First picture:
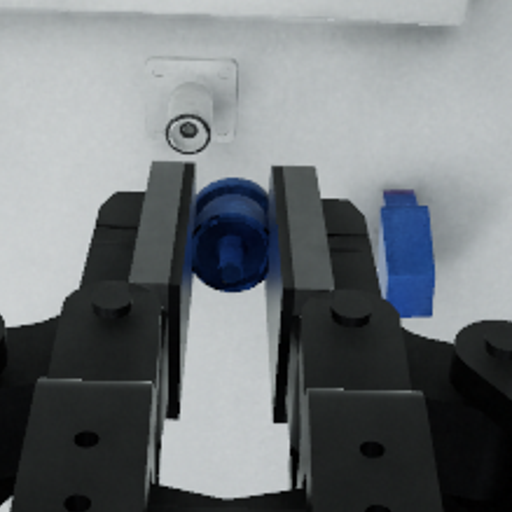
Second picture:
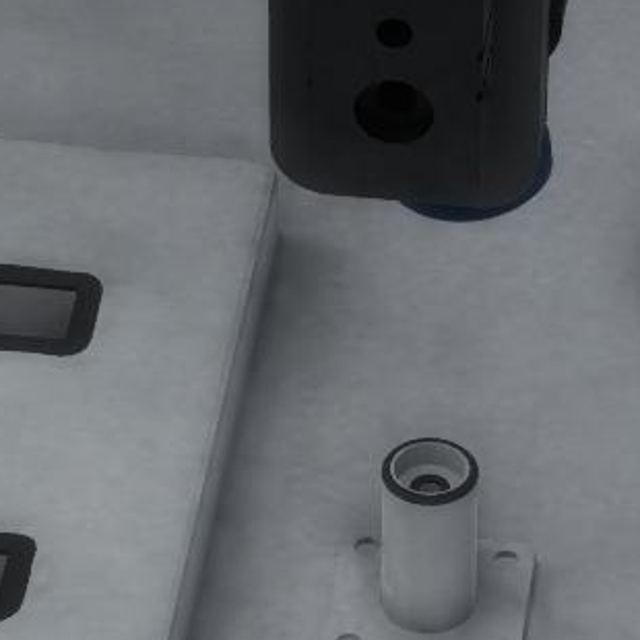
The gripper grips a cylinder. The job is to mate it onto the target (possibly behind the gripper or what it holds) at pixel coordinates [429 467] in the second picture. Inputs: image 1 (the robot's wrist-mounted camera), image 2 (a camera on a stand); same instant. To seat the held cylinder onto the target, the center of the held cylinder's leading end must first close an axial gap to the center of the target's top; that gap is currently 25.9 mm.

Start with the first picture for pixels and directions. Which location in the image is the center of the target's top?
(188, 135)
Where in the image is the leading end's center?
(232, 216)
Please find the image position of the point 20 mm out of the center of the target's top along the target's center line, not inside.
(183, 187)
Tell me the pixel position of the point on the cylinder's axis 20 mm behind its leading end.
(231, 267)
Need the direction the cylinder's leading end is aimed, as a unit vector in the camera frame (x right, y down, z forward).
[0.01, -0.35, 0.94]
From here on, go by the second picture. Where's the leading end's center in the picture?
(468, 172)
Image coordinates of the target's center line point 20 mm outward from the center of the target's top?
(434, 288)
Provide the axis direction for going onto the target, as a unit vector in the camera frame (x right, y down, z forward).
[-0.01, 0.77, 0.64]
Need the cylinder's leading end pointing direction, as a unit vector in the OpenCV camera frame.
[0.12, 0.77, 0.62]
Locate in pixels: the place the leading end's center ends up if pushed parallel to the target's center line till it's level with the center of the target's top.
(461, 406)
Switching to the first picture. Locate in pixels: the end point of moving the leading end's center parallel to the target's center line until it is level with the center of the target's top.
(233, 145)
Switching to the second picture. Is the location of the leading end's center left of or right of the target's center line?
right
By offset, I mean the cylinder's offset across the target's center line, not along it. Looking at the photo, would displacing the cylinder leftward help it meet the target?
Yes
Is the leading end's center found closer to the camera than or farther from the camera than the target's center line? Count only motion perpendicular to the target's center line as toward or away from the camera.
farther
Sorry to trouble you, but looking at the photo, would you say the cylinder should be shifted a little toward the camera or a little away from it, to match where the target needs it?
toward
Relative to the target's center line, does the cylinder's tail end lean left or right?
left
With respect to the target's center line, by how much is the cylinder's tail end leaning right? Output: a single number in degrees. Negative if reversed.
-8
